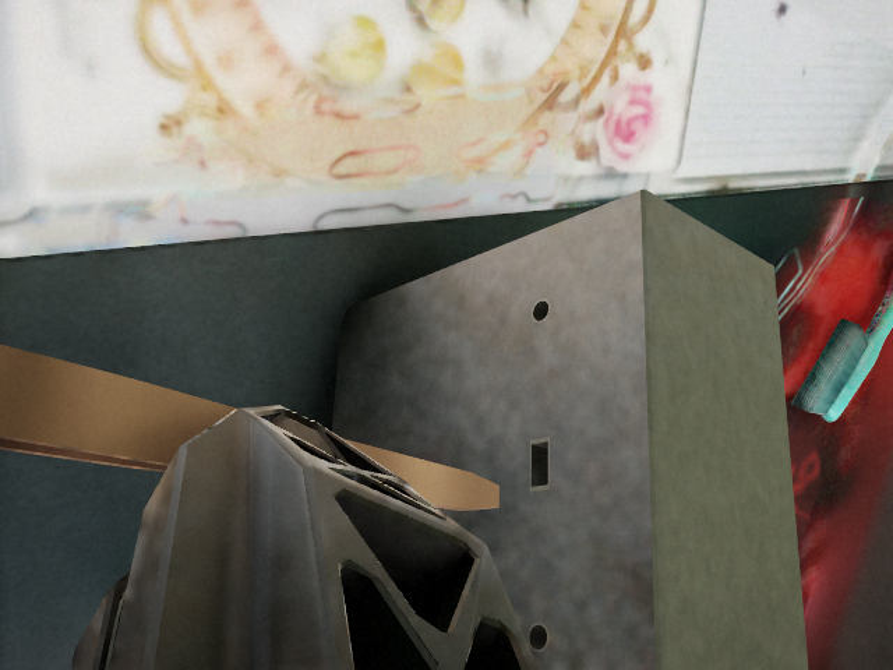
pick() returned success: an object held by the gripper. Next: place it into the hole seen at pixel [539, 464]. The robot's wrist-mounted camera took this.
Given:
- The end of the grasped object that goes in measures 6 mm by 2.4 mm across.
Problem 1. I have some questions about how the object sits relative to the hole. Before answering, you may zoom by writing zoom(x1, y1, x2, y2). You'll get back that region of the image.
zoom(380, 370, 660, 650)
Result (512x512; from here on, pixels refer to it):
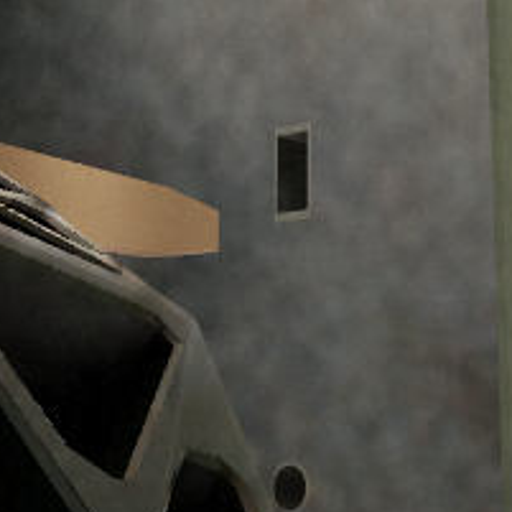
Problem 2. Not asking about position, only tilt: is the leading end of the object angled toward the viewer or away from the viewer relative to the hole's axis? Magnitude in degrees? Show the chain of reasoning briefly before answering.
Leading end at (207, 232)
10 mm back along its center line: (114, 214)
If it were straight, that would be at (116, 213)
The difference has a component of 1.4 px away from the viewer
At about 8.6 px/mm, that's 1.4 / 8.6 = 0.2 mm
Its tail end leans asin(0.2 / 10) = 1° that way, so its leading end points toward the viewer
=> Toward, 1 degree
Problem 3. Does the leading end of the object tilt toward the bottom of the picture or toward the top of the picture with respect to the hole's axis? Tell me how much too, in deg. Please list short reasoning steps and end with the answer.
Leading end at (207, 232)
10 mm back along its center line: (114, 214)
If it were straight, that would be at (116, 213)
The difference has a component of 0.8 px toward the bottom of the picture
At about 13.18 px/mm, that's 0.8 / 13.18 = 0.1 mm
Its tail end leans asin(0.1 / 10) = 1° that way, so its leading end points toward the top of the picture
=> Up, 1 degree
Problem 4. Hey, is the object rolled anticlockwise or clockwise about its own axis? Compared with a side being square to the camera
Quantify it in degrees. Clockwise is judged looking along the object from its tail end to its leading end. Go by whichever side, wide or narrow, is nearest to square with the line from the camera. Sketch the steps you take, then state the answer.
Across its leading end, its midline runs from (207, 255) to (207, 209)
Square to the camera, that would run from (203, 255) to (211, 209)
So it's rolled about 15° anticlockwise
=> Anticlockwise, 15 degrees
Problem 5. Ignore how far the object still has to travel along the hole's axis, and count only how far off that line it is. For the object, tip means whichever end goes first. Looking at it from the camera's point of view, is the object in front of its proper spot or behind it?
front
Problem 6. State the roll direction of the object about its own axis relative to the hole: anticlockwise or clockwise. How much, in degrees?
Anticlockwise, 2 degrees
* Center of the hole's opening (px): (292, 172)
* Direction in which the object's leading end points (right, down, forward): [0.75, 0.25, 0.62]
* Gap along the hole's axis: 15.6 mm
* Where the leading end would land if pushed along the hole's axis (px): (334, 258)
